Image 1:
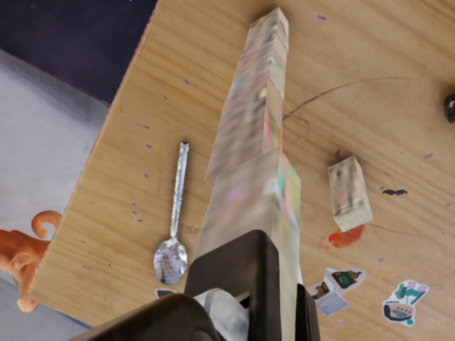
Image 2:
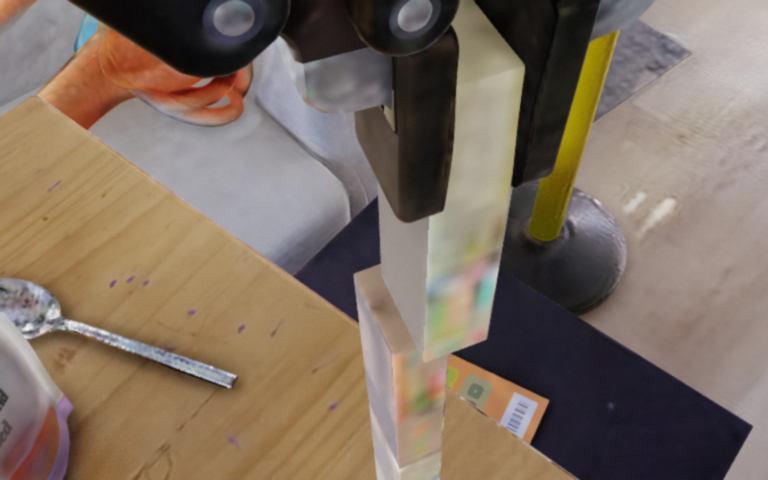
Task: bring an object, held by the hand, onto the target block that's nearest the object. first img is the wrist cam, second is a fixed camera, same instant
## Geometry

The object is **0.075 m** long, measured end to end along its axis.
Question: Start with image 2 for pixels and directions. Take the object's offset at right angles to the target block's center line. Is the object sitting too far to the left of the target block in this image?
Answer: No
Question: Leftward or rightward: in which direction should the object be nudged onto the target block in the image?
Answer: Leftward
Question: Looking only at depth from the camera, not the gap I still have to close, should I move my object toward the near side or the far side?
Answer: Toward the far side.
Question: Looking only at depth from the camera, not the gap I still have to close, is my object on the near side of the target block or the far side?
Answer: It's on the near side.
